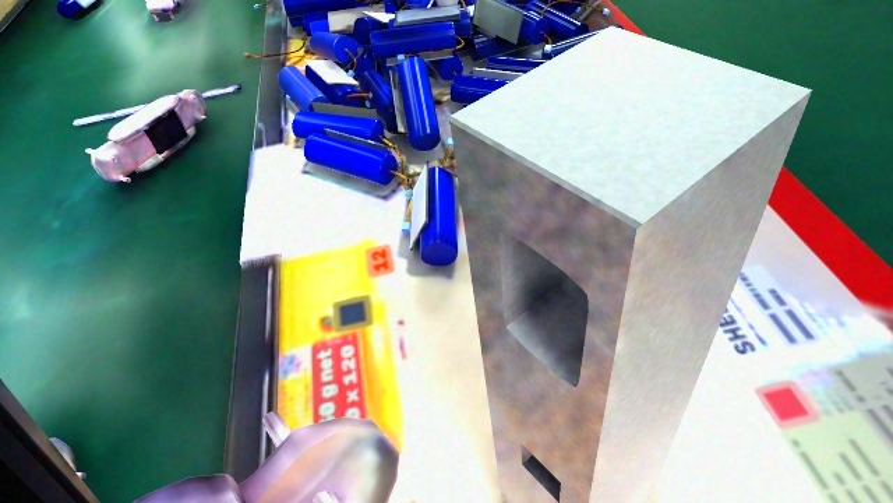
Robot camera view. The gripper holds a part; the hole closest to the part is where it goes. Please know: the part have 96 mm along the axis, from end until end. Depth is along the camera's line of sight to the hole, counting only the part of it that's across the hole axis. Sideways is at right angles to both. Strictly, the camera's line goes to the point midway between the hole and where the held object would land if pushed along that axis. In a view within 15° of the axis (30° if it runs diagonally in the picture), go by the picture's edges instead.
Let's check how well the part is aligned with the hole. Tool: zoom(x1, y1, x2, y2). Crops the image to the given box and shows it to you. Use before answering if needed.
zoom(260, 3, 760, 503)
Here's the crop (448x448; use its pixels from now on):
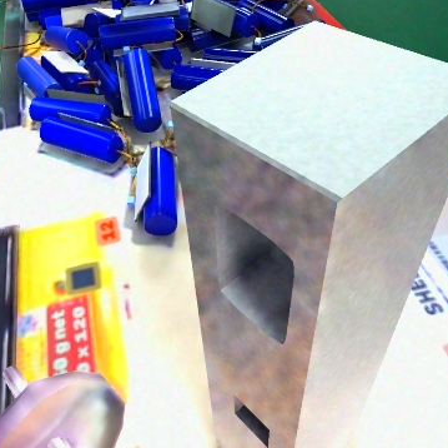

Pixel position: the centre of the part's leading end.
(113, 388)

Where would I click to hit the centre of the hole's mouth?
(250, 278)

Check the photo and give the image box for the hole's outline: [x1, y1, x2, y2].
[211, 197, 296, 351]

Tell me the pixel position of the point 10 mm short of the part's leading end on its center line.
(65, 431)

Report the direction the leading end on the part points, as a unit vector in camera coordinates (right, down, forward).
[0.74, -0.61, 0.28]

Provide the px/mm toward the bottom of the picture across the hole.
4.9

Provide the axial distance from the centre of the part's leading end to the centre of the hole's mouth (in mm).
36 mm

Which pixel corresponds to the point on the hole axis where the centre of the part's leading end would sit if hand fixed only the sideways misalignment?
(110, 391)

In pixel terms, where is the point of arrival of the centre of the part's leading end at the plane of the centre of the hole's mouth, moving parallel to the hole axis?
(261, 269)

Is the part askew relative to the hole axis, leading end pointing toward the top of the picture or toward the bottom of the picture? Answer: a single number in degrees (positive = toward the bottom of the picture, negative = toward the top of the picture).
-3.7

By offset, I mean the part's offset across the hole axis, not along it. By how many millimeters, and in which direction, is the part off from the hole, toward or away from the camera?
6 mm toward the camera

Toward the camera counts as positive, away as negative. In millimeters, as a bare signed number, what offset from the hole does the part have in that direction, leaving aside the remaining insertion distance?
6

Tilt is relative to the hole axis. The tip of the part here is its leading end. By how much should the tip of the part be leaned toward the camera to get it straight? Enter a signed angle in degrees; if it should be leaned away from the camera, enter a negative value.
-6.5°

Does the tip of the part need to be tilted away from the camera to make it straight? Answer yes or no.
yes

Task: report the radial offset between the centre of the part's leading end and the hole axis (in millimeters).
6 mm
